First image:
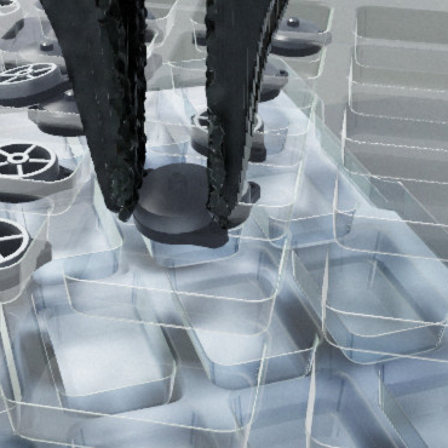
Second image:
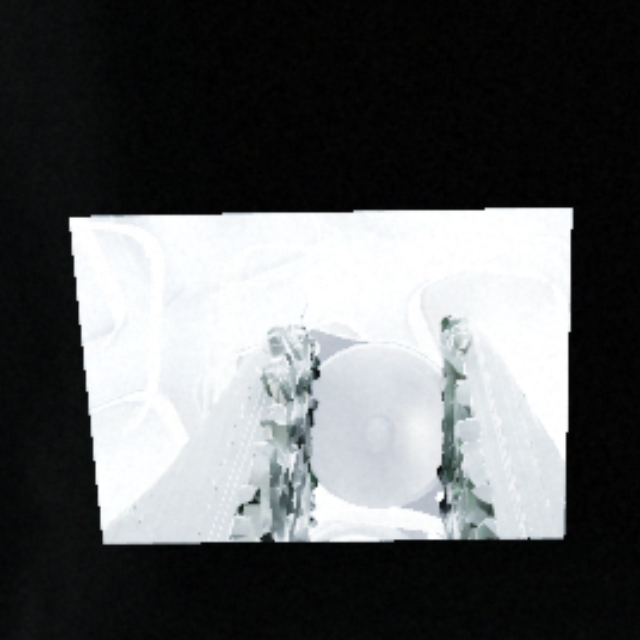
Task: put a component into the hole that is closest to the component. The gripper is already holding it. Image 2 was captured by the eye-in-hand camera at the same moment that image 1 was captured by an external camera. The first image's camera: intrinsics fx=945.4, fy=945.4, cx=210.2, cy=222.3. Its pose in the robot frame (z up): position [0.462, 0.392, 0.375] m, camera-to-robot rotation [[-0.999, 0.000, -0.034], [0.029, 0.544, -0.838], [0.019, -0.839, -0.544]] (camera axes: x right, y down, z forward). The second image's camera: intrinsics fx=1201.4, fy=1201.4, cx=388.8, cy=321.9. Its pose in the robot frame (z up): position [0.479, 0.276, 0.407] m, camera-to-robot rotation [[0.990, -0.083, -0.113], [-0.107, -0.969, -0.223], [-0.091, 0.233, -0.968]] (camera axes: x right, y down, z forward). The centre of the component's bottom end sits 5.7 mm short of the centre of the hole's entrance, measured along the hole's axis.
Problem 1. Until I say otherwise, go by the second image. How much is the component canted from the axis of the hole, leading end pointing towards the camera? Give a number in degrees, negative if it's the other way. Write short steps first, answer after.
If it were straight, the component would be seen about 19° from end-on
It's seen about 10° from end-on
Its tail end leans 19 - 10 = 9° nearer to the camera, so its leading end points further from the camera
Answer: -9
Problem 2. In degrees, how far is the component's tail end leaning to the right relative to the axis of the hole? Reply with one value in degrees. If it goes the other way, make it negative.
2
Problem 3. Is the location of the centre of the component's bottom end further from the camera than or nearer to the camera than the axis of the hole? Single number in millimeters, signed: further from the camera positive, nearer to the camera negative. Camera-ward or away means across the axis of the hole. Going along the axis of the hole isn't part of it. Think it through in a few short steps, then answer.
The second image: leading end at (378, 420), hole at (385, 370)
The first image: leading end at (181, 212), hole at (177, 248)
Let g be the gap along the axis, d the offset away from the second image's camera, and s the offset to the right in the second image
s ≈ 1.0 mm
In the second image it looks 5.8 mm out along the axis: 0.29 g + 0.96 d - 0.01 s = 5.8
In the first image it looks 7.2 mm out along the axis: 0.82 g + 0.52 d + 0.23 s = 7.2
Solving: g = 5.8 mm, d = 4.3 mm
Answer: 4.3
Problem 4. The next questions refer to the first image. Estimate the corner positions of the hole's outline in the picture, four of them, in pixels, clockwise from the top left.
(92, 202), (290, 224), (276, 302), (53, 275)
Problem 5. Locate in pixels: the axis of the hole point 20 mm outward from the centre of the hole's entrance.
(177, 159)
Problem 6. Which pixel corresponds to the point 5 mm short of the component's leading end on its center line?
(178, 192)
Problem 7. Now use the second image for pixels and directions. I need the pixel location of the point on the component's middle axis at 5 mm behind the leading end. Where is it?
(377, 428)
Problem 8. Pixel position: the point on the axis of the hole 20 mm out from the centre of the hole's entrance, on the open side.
(367, 422)
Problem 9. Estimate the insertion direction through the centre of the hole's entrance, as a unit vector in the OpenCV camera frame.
[0.09, -0.23, 0.97]
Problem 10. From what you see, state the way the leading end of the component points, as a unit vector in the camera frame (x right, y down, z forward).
[0.00, -0.09, 1.00]
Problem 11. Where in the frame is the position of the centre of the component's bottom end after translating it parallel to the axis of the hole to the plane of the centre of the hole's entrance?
(383, 405)
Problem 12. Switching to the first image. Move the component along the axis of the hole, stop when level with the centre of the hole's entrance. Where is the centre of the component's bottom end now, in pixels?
(181, 236)
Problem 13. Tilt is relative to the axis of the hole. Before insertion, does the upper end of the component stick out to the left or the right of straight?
left
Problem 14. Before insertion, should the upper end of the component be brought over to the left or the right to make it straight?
right
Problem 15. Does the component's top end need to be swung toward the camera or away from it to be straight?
The top end needs to be swung away from the camera.
